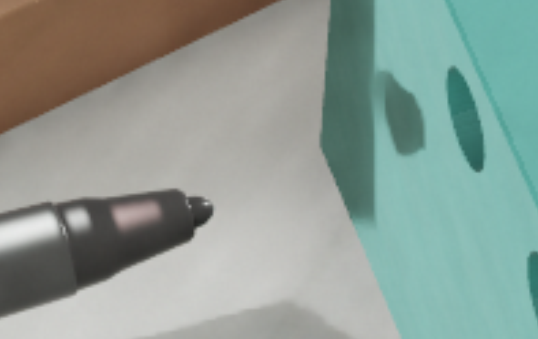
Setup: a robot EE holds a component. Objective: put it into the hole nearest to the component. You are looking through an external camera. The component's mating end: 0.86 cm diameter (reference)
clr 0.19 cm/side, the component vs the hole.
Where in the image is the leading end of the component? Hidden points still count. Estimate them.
(213, 206)

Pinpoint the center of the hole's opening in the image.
(465, 119)

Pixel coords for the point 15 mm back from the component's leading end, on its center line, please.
(83, 242)

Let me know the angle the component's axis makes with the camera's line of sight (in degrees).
80 degrees

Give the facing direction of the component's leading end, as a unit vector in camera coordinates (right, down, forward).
[0.95, -0.25, 0.19]

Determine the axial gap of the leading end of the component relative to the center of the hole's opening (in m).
0.0307 m

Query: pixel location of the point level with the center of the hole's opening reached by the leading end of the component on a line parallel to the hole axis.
(474, 138)

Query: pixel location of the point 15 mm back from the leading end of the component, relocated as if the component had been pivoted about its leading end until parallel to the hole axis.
(84, 240)

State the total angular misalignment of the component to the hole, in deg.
2 degrees
